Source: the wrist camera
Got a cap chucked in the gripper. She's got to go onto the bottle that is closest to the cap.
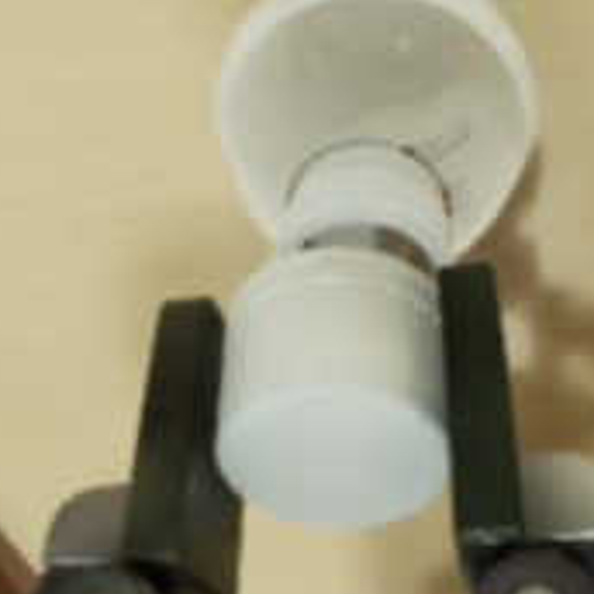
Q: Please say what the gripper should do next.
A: Tilt the cap's tail end 6° to the near side, pivoting on its leading end. Shift the cap 0.002 m right and 0.007 m to the near side. Then push it straight on.
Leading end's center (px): (342, 335)
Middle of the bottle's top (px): (361, 289)
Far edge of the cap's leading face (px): (336, 409)
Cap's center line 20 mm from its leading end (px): (335, 448)
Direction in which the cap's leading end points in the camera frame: [0.01, -0.67, 0.74]
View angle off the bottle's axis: 35°
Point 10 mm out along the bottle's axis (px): (358, 334)
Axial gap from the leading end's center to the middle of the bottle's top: 0.002 m
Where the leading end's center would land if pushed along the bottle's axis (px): (343, 326)
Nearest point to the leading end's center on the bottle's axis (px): (360, 298)
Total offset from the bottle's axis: 0.007 m
